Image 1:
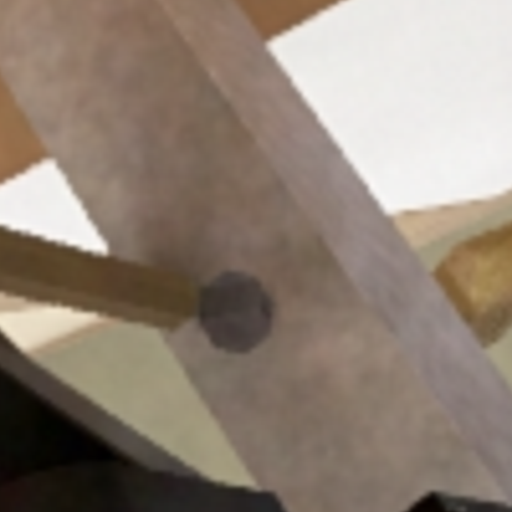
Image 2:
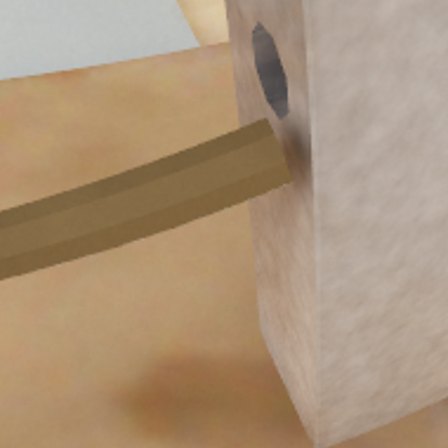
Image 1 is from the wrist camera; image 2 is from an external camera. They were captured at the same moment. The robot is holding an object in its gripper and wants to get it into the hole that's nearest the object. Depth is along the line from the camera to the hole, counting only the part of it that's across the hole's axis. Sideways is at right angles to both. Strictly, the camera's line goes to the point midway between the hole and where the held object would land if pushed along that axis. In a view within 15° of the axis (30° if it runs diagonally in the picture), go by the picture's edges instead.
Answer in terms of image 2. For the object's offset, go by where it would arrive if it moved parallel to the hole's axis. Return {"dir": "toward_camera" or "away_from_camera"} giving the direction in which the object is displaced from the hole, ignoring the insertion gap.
{"dir": "toward_camera"}

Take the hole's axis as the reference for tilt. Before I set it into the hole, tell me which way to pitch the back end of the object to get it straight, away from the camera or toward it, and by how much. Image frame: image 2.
Toward the camera by 11°

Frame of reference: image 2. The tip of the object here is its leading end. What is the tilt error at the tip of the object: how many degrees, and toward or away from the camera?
11° toward the camera

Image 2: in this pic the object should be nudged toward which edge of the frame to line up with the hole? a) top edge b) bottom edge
a

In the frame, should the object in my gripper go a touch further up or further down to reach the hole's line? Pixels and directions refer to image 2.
up

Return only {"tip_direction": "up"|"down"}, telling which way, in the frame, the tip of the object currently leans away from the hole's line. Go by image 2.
{"tip_direction": "up"}

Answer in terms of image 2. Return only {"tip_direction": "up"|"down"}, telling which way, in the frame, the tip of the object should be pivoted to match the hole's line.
{"tip_direction": "down"}

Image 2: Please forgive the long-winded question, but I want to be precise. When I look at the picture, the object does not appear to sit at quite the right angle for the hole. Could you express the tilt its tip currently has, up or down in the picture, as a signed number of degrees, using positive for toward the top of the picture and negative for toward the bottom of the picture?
+6°
